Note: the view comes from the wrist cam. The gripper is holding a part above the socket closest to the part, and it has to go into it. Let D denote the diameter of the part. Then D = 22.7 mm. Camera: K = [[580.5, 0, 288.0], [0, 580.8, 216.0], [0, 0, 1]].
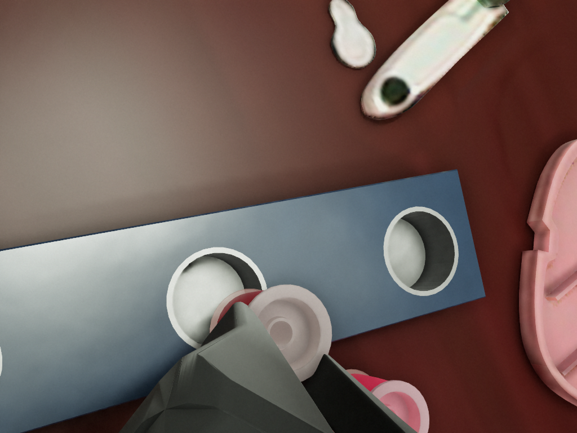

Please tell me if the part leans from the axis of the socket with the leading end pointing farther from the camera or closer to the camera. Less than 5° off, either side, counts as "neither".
neither
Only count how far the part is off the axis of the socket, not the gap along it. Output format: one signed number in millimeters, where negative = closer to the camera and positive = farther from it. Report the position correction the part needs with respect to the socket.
-9.3
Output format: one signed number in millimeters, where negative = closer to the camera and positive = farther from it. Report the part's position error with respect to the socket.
9.3
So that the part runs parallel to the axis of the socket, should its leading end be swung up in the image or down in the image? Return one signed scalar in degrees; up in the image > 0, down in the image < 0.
1.8
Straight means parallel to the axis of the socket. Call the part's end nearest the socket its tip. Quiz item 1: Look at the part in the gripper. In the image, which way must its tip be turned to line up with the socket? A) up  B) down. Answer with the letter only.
A
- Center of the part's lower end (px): (249, 330)
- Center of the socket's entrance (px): (219, 299)
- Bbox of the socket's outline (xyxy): [172, 252, 262, 346]
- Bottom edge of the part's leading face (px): (244, 373)
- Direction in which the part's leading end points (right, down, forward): [-0.38, 0.15, 0.91]
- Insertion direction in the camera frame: [-0.38, 0.12, 0.92]
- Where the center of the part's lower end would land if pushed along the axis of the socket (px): (247, 330)
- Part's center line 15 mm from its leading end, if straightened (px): (268, 334)
